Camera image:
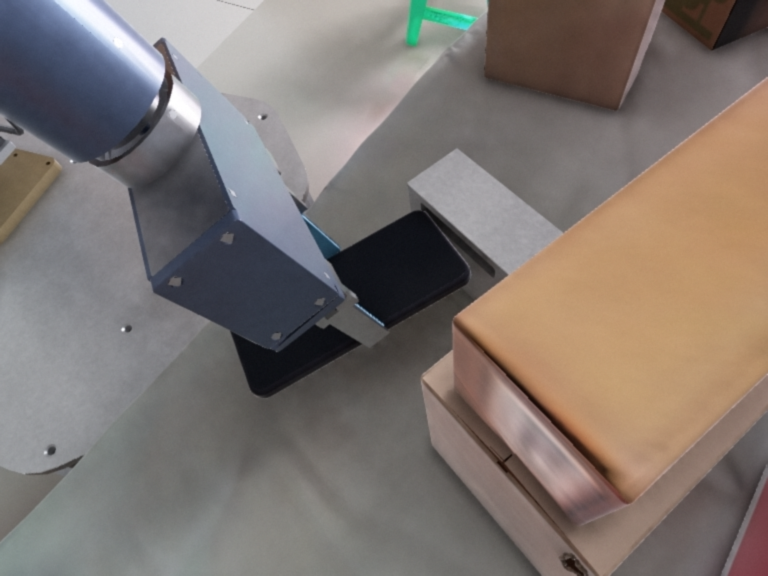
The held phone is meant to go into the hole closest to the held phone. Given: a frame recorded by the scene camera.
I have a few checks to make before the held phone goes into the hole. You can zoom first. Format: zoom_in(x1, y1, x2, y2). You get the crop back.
zoom_in(200, 120, 560, 480)
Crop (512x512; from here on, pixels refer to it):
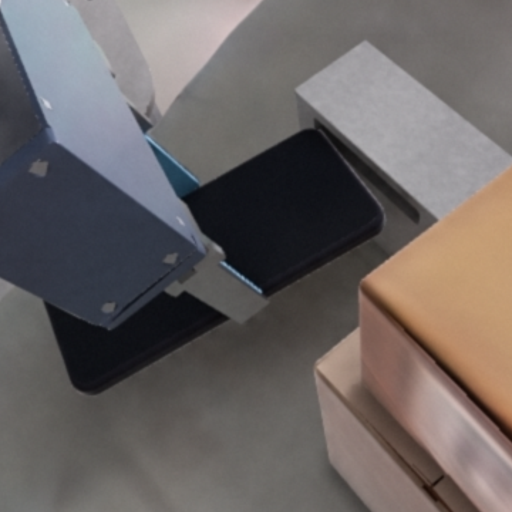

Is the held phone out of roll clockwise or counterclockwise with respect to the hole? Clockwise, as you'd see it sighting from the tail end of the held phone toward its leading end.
counterclockwise

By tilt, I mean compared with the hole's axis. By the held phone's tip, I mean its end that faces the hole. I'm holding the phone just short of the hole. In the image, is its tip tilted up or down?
Down

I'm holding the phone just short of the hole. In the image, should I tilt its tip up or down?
Up

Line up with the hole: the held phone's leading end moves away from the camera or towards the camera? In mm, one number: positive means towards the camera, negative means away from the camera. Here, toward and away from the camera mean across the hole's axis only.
-4.1

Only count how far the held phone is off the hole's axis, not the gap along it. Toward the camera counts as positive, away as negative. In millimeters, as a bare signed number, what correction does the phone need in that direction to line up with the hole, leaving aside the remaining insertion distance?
-4.1

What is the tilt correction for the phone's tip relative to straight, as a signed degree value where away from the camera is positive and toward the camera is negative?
+9°

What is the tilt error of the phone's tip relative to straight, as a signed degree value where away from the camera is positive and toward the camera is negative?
-9°

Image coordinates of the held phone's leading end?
x=352, y=171

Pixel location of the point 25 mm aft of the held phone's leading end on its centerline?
x=309, y=195

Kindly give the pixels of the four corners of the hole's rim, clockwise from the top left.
x=313, y=115, x=420, y=212, x=418, y=226, x=314, y=131

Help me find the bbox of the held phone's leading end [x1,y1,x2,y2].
[319, 125, 389, 221]

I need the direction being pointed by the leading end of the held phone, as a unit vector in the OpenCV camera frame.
[0.87, -0.49, 0.06]

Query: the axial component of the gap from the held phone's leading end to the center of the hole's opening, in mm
7.4

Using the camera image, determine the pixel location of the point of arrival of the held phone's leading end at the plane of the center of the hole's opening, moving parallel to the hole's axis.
x=363, y=163
